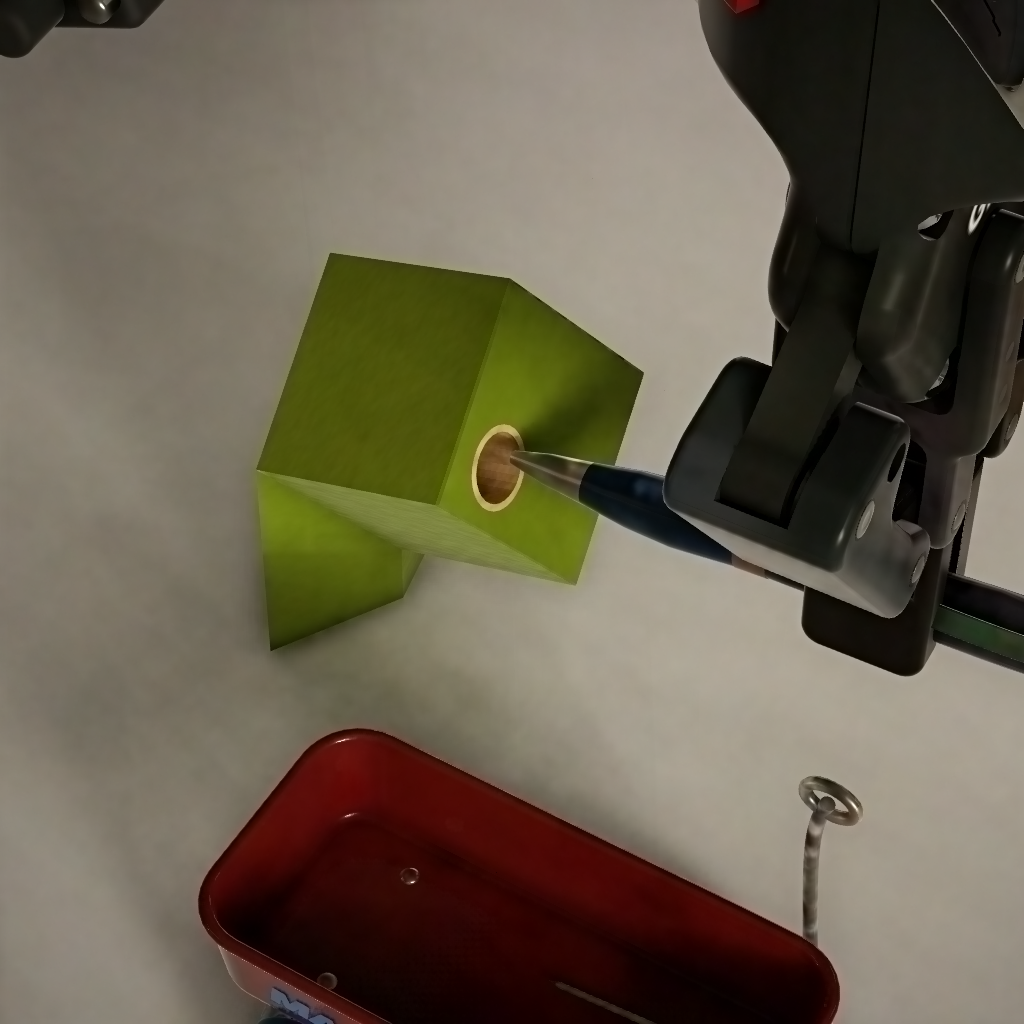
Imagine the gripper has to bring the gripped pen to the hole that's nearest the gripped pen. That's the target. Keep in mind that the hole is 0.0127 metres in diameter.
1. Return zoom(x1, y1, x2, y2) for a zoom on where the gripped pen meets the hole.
zoom(440, 260, 780, 600)
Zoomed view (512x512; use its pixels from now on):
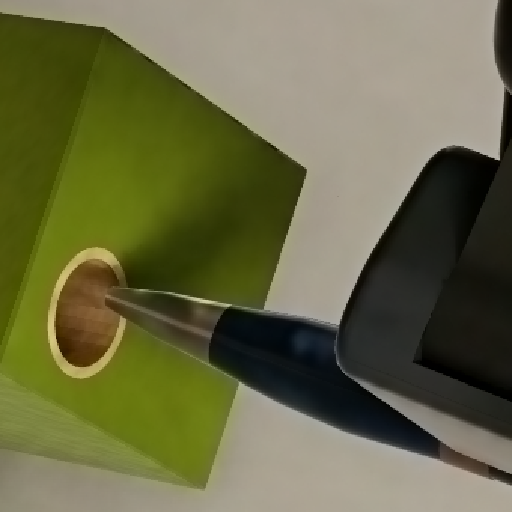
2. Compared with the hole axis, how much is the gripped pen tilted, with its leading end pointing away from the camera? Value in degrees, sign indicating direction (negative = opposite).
-13
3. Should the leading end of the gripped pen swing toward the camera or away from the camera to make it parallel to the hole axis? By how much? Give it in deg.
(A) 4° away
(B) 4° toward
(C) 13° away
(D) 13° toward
C
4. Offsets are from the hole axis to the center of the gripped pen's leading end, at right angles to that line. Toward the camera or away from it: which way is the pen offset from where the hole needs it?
Away
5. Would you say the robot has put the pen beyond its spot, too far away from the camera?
Yes
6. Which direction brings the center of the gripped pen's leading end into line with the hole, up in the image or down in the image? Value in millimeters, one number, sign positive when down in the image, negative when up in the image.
2.3
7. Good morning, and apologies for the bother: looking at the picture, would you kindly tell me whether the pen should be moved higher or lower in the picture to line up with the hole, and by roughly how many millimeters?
Lower, by 2.3 mm
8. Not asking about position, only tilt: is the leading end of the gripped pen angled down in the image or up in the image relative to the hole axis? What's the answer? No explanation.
up
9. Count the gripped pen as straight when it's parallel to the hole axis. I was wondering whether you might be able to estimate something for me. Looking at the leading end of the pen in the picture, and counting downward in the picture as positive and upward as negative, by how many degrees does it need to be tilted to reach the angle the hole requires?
+8°
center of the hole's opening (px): (88, 313)
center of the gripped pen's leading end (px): (110, 296)
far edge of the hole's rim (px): (120, 319)
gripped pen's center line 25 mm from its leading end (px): (301, 363)
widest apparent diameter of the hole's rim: 110 px
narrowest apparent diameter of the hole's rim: 65 px
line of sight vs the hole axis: 54°
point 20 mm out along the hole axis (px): (228, 339)
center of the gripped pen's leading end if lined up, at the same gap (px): (101, 315)
